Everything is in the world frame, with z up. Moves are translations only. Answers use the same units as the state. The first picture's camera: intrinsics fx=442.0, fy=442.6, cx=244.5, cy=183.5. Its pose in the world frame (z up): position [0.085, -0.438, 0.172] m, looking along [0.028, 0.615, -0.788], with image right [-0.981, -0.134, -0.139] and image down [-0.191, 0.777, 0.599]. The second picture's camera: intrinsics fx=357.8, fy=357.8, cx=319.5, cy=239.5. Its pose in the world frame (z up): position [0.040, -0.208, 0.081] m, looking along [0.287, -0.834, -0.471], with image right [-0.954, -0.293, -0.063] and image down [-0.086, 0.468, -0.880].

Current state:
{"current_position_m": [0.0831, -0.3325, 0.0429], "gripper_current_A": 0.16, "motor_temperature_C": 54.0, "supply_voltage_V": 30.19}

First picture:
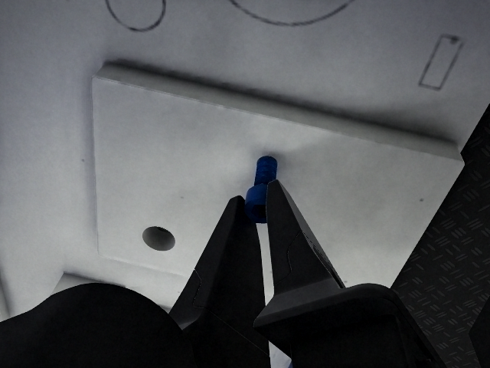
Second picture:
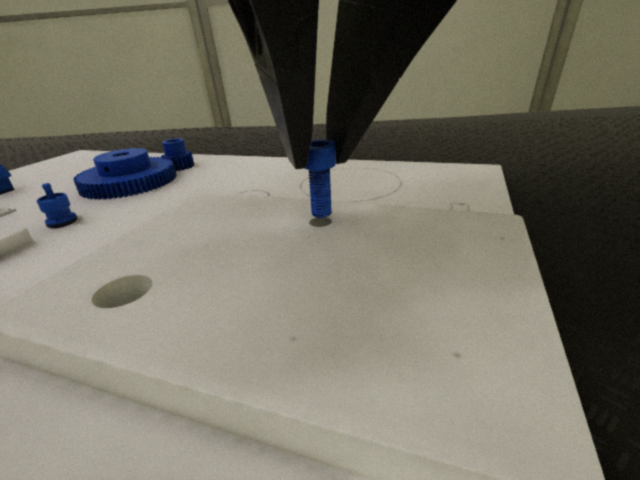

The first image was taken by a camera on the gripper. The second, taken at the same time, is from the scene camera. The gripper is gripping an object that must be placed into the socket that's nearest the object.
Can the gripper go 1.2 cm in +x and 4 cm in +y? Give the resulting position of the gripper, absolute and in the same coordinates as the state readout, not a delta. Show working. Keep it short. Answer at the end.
Now at [0.0831, -0.3325, 0.0429]
Move by [0.0120, 0.0400, 0.0000]
x: 0.0831 + 0.0120 = 0.0951
y: -0.3325 + 0.0400 = -0.2925
z: 0.0429 + 0.0000 = 0.0429
Answer: [0.0951, -0.2925, 0.0429]

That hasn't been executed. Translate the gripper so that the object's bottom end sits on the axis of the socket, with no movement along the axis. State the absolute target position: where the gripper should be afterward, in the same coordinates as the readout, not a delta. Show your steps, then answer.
Now at [0.0831, -0.3325, 0.0429]
Move by [-0.0001, 0.0025, 0.0000]
x: 0.0831 - 0.0001 = 0.0830
y: -0.3325 + 0.0025 = -0.3300
z: 0.0429 + 0.0000 = 0.0429
Answer: [0.0830, -0.3300, 0.0429]
